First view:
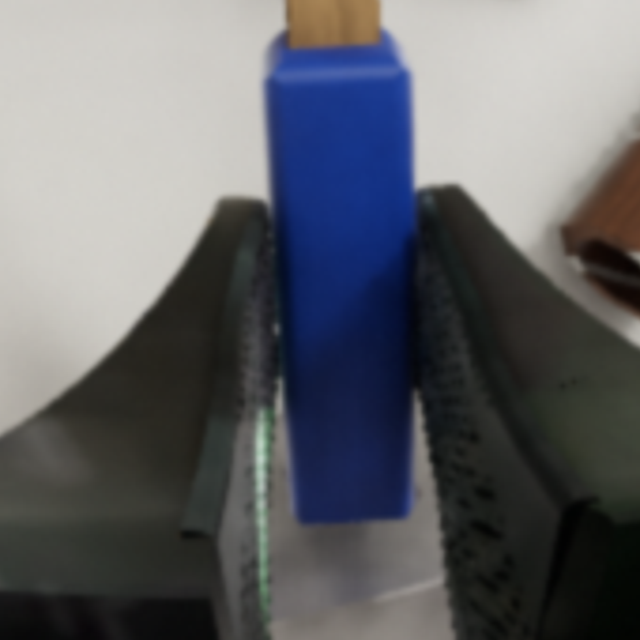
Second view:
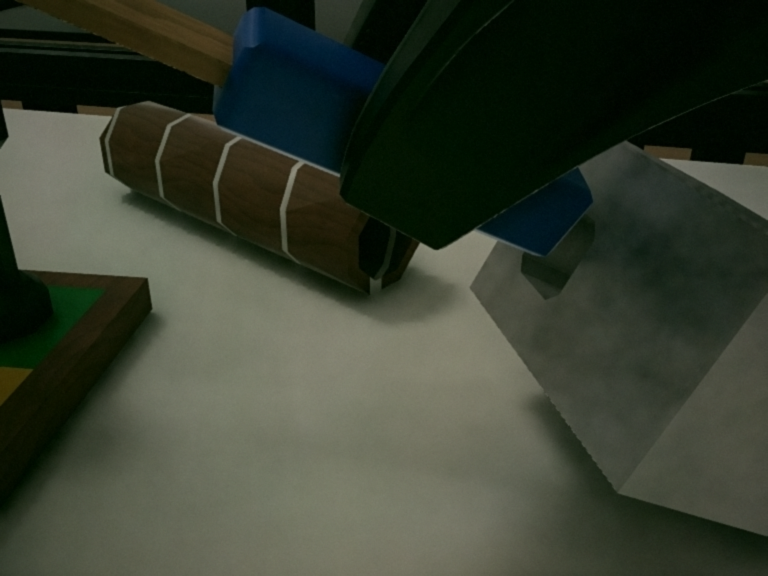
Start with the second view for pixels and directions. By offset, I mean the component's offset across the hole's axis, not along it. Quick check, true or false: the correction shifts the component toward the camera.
False
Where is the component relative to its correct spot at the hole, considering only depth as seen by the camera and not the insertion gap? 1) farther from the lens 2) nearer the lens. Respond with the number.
2
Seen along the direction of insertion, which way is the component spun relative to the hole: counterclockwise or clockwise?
It's spun clockwise.
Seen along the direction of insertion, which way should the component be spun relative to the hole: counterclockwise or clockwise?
It should be spun counterclockwise.
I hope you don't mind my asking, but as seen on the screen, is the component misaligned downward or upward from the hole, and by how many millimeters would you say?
Upward, 7.0 mm
